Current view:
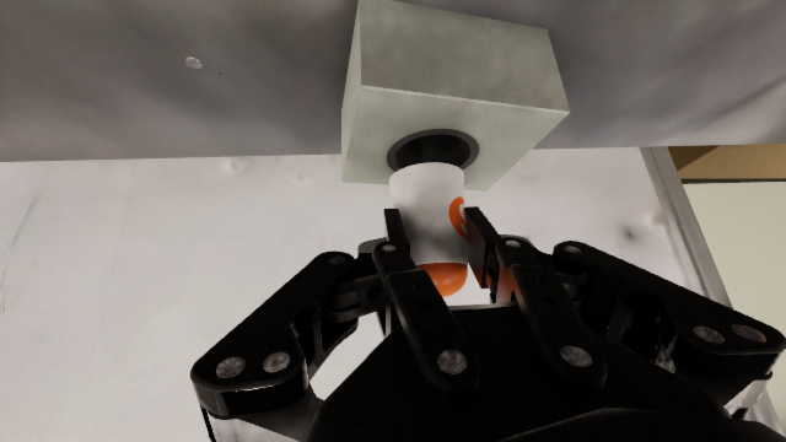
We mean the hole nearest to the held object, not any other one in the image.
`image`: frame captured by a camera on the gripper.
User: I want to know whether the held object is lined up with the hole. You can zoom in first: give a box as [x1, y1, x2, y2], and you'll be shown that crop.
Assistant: [330, 80, 560, 310]
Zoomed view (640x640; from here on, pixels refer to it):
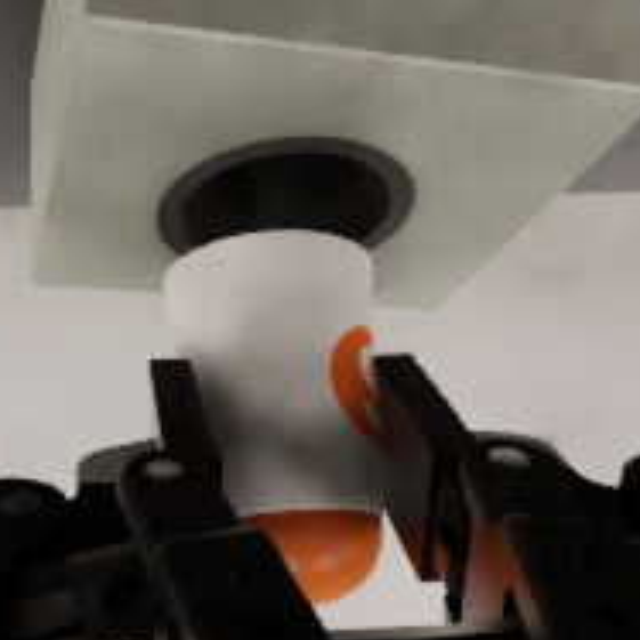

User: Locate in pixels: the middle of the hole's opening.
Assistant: [284, 214]

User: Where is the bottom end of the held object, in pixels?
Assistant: [267, 278]

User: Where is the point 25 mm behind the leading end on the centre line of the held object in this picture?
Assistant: [279, 413]

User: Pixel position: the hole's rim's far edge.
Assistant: [288, 264]

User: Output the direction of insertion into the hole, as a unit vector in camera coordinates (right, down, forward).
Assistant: [-0.05, -0.93, 0.37]

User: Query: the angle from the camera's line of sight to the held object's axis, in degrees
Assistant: 66.0

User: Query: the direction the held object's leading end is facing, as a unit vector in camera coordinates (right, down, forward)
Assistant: [-0.05, -0.95, 0.31]

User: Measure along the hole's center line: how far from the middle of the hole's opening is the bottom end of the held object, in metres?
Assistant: 0.0114 m

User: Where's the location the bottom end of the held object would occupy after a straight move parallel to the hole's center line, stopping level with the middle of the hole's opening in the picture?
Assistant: [261, 222]

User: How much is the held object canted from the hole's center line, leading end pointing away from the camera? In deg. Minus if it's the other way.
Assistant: -3.8

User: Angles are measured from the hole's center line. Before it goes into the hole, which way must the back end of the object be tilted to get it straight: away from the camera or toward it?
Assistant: The back end must be tilted 3.8° toward the camera.

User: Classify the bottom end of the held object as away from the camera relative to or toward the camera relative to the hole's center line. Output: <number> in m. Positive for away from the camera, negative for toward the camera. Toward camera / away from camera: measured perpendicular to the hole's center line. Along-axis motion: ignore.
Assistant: +0.0016
